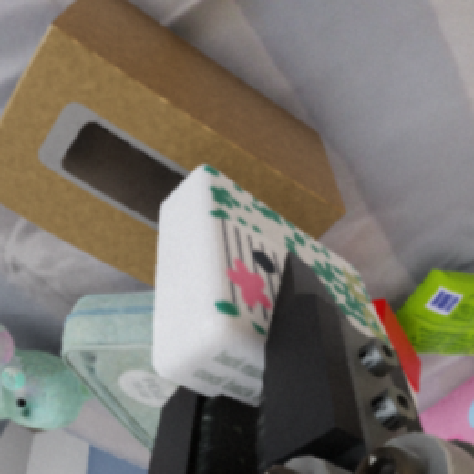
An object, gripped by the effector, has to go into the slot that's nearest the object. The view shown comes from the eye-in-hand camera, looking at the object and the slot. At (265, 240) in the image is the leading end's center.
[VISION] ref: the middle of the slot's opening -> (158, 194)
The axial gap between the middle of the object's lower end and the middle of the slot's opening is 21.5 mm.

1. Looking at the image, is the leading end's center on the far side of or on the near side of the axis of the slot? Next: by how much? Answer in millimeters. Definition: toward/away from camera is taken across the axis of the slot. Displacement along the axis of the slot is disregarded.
3.0 mm to the near side
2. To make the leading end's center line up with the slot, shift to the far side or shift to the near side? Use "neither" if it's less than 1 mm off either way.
far side
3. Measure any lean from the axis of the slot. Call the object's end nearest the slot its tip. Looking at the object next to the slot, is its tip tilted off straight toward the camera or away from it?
Its tip is tilted off away from the camera.
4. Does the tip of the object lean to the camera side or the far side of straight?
It leans to the far side, by 5°.
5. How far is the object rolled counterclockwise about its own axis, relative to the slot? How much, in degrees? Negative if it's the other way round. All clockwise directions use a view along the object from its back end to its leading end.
-6
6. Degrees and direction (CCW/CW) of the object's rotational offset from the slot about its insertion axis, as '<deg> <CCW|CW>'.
6 CW
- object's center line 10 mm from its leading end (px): (271, 265)
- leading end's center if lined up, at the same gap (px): (150, 244)
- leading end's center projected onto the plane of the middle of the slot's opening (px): (259, 190)
